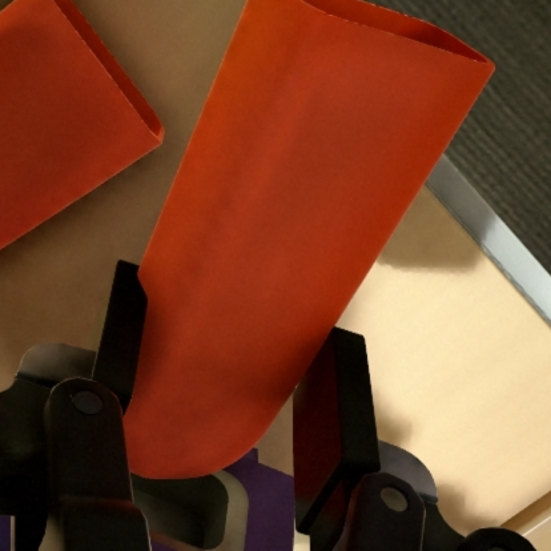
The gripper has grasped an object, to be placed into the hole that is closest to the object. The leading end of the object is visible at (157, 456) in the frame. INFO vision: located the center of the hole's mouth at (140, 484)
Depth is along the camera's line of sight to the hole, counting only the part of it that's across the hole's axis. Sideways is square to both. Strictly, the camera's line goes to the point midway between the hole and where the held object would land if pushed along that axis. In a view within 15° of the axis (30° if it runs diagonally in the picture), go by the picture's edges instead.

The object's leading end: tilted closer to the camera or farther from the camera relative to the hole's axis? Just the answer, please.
Closer
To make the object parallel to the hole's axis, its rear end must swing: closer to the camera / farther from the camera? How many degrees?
Closer, 7°
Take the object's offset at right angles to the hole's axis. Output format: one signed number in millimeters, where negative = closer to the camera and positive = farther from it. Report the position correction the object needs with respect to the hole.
-8.0
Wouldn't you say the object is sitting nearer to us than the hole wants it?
No
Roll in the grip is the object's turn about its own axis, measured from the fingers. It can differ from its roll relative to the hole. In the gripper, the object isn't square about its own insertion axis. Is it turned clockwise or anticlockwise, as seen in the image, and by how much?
anticlockwise, 27°
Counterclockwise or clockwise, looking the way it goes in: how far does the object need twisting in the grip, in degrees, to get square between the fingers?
clockwise, 27 degrees
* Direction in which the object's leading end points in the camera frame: [-0.39, 0.82, 0.42]
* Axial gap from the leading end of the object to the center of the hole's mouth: 0.14 cm
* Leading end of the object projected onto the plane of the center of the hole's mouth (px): (154, 460)
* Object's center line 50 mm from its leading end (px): (253, 269)
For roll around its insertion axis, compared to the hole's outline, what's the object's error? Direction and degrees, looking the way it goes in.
Counterclockwise 30°
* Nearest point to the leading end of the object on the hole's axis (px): (143, 479)
